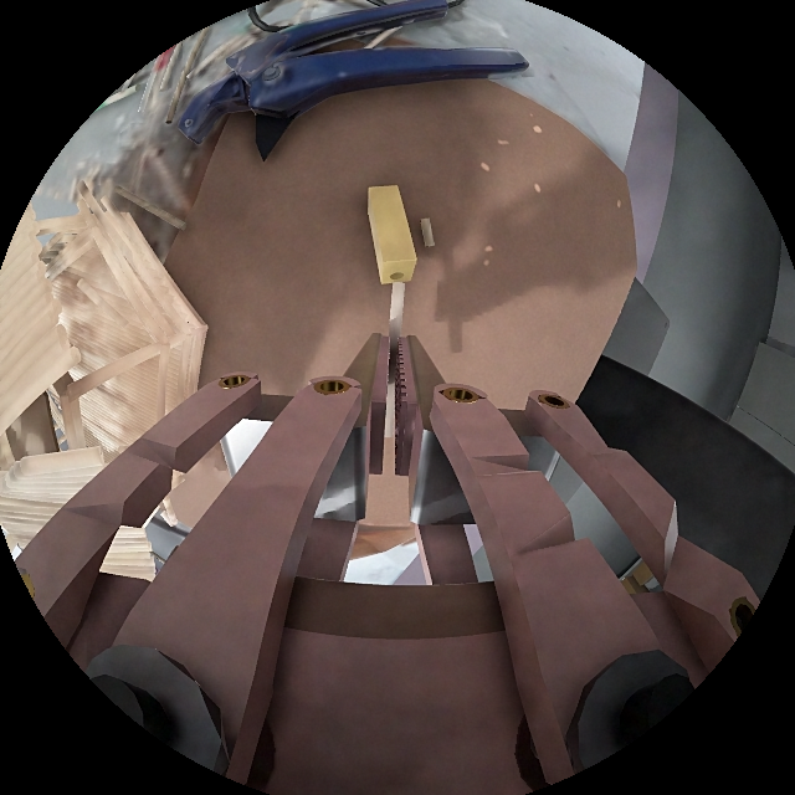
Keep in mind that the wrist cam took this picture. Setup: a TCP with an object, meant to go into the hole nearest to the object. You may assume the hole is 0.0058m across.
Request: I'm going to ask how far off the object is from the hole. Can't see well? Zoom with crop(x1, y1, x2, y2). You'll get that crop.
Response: crop(320, 230, 450, 360)
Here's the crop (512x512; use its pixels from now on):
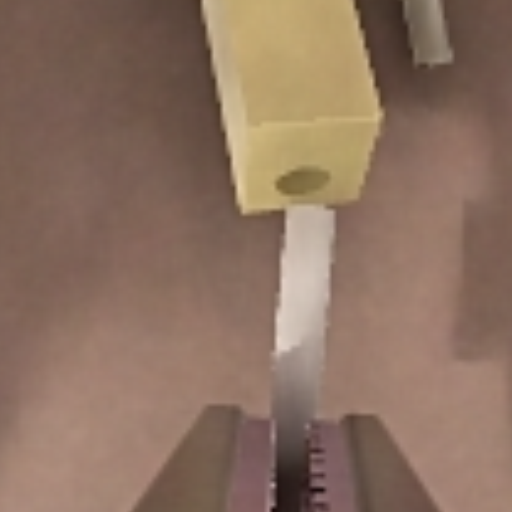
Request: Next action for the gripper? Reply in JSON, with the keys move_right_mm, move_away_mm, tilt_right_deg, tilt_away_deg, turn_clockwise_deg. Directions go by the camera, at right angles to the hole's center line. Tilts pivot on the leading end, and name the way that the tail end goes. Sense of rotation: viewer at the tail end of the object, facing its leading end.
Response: {"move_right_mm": -0.2, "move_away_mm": -0.1, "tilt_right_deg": 15, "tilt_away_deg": -11, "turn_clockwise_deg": 0}
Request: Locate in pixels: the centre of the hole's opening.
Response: (302, 181)
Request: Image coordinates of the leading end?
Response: (310, 210)
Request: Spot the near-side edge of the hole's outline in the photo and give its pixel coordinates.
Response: (299, 168)
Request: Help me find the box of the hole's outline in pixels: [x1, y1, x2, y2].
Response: [274, 167, 330, 195]
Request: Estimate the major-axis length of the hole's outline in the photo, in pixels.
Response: 57 px
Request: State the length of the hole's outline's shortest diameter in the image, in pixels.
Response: 26 px
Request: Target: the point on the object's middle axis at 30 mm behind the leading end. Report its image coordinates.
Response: (287, 500)
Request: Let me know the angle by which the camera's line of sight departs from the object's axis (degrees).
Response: 75.2°
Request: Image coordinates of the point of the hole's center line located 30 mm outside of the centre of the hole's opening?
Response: (357, 454)
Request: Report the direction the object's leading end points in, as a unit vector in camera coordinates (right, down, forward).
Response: [0.08, -0.99, -0.14]
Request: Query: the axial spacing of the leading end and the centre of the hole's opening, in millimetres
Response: 4 mm
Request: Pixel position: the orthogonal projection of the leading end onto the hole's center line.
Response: (308, 210)
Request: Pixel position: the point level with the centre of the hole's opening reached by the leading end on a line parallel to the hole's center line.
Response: (304, 181)
